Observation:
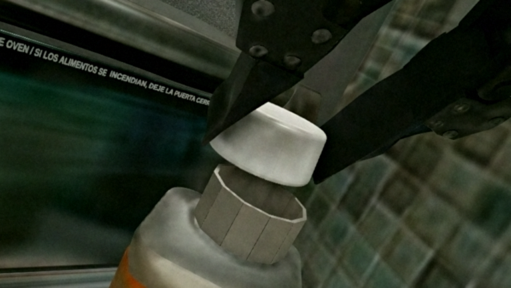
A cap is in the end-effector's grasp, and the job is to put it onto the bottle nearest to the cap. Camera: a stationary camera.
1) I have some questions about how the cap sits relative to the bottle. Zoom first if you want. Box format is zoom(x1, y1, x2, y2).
zoom(180, 90, 370, 280)
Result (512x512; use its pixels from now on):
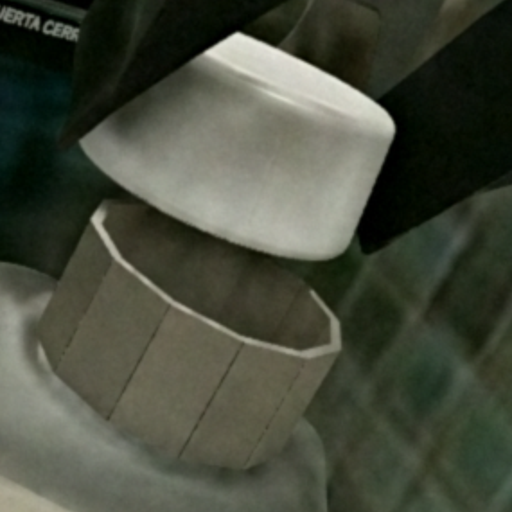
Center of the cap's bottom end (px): (210, 192)
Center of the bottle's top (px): (219, 273)
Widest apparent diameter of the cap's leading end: 294 px
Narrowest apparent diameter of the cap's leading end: 75 px
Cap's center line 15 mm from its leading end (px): (251, 98)
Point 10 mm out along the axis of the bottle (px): (255, 208)
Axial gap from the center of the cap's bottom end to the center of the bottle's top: 4.4 mm
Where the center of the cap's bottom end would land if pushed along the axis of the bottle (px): (196, 217)

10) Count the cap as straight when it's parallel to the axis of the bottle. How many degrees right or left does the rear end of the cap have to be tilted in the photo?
4° right.

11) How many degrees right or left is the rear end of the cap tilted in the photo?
4° left.

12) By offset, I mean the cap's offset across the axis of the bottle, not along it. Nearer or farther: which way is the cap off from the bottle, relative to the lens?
Farther

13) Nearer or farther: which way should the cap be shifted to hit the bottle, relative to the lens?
Nearer

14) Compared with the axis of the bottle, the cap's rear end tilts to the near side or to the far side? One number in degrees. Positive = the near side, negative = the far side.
-1
